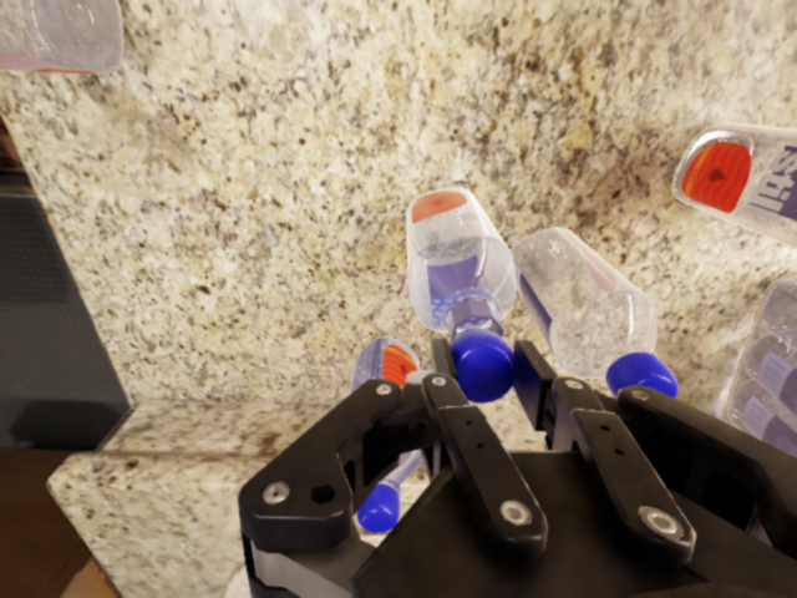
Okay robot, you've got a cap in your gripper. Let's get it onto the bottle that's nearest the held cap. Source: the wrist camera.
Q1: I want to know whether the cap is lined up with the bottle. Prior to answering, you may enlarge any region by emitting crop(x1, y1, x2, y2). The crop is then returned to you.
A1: crop(420, 250, 580, 410)
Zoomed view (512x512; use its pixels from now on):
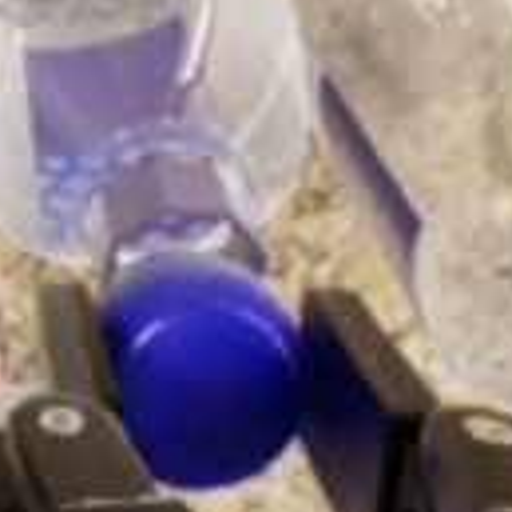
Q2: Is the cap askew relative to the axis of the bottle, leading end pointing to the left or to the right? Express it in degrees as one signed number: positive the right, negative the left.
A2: -5.0
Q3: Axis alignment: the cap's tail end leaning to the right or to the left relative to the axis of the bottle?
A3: right
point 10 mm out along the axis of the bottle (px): [195, 318]
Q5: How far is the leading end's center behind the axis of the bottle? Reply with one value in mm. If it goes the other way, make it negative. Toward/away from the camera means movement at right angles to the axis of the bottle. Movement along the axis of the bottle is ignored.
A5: 4.5
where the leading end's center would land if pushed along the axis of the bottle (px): [167, 305]
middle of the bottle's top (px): [183, 278]
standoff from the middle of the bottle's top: 10.2 mm
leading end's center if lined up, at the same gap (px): [195, 318]
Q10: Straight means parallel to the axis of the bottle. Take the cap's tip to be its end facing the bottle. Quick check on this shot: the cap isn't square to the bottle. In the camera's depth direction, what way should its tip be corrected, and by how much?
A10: Toward the camera, 19.8°
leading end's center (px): [178, 347]
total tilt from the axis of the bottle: 20.4°
